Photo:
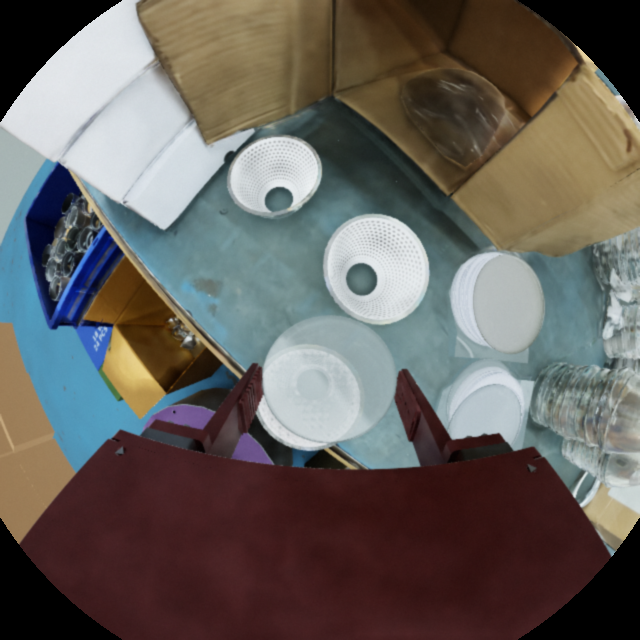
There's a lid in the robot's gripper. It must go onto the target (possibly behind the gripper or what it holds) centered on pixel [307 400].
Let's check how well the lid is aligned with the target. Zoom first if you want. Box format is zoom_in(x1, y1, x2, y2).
zoom_in(220, 240, 480, 500)
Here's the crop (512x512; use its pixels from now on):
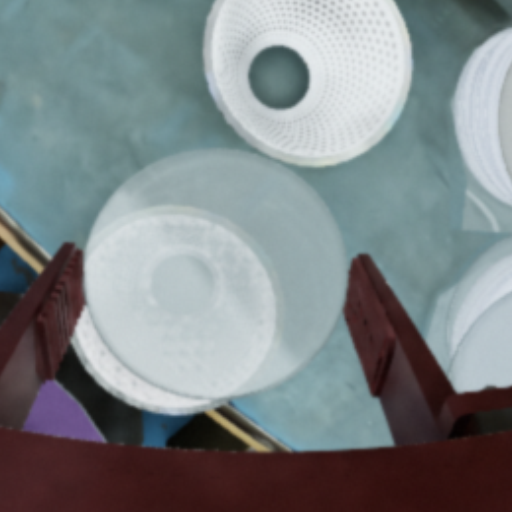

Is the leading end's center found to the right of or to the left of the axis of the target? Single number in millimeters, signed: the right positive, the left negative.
14

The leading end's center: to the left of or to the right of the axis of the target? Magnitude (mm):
right, 14 mm

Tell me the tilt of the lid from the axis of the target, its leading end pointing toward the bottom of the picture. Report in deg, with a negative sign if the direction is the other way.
-5

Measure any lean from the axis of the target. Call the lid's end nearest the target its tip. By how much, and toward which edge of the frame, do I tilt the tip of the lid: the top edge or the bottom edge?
5° toward the bottom edge

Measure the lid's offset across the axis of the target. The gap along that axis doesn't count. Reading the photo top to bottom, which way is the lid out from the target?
Toward the top

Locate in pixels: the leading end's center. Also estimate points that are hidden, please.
(215, 282)

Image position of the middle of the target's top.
(172, 316)

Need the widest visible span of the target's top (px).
222 px

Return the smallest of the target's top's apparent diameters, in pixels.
207 px

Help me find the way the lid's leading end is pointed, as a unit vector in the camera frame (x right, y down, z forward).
[0.04, -0.06, 1.00]

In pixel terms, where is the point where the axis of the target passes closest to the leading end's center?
(170, 325)

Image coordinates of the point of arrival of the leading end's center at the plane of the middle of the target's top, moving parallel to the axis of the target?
(215, 275)
